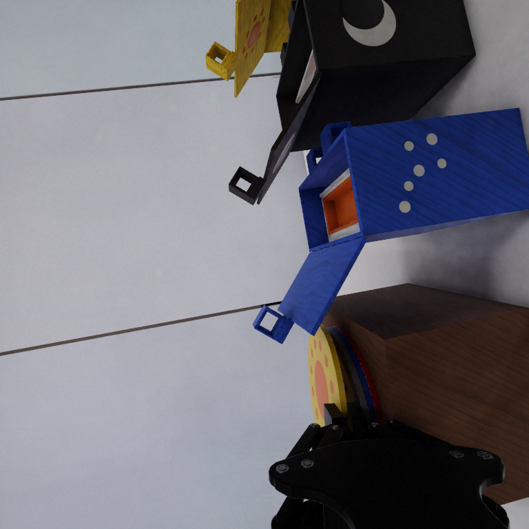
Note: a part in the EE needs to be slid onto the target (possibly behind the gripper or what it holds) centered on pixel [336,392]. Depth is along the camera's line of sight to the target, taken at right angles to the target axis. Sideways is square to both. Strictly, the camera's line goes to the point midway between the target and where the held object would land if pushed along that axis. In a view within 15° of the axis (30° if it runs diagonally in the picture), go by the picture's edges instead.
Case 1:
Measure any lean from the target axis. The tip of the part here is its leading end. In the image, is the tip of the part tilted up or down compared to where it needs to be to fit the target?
down

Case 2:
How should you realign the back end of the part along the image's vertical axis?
Tilt it down

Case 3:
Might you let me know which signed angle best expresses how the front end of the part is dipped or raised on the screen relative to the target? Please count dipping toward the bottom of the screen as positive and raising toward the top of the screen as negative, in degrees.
+8°

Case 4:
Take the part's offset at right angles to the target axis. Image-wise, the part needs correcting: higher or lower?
Lower
